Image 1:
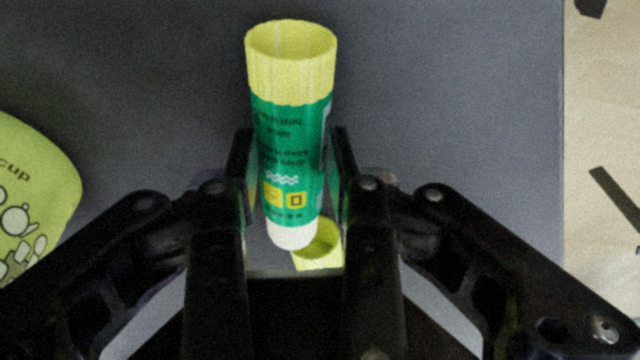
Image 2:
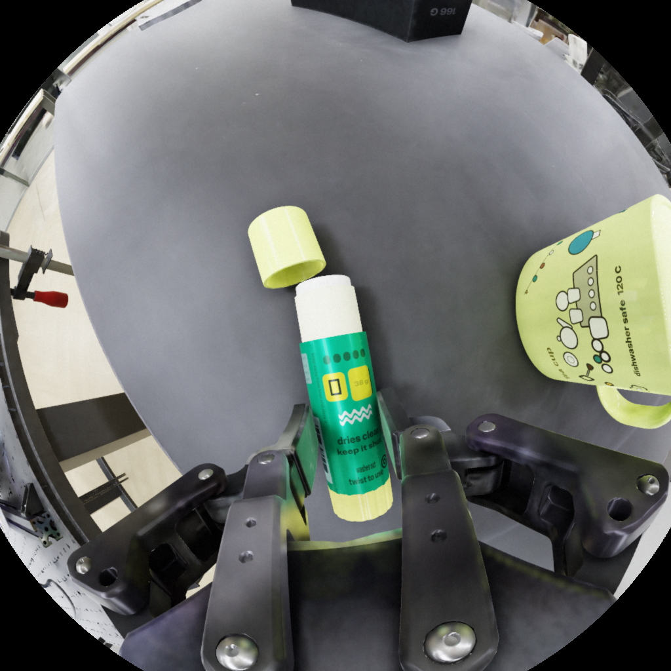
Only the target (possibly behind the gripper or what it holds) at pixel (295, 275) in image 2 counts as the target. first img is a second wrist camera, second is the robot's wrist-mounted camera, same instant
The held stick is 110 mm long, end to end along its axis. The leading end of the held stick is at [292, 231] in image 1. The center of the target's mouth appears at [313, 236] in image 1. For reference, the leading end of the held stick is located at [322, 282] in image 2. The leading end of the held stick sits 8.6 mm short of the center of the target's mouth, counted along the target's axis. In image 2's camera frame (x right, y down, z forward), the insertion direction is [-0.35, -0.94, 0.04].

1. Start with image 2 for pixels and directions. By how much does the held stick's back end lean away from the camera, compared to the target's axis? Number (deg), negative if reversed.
0
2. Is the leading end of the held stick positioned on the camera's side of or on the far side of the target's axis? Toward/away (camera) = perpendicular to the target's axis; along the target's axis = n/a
Camera's side
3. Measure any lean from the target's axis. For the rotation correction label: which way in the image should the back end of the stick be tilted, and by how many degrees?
Right, 10°
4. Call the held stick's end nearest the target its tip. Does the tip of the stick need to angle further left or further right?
Further left
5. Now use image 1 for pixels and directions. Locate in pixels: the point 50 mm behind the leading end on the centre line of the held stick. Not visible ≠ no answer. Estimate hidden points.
[291, 167]
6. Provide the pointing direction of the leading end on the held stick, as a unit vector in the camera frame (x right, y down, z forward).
[-0.06, 0.68, 0.73]
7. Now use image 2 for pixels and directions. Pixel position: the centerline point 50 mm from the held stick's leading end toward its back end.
[342, 392]
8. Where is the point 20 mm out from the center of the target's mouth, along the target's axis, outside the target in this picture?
[309, 315]
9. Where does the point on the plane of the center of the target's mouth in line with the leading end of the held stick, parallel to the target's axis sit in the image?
[316, 266]
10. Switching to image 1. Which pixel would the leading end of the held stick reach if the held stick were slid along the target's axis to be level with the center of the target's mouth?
[294, 240]
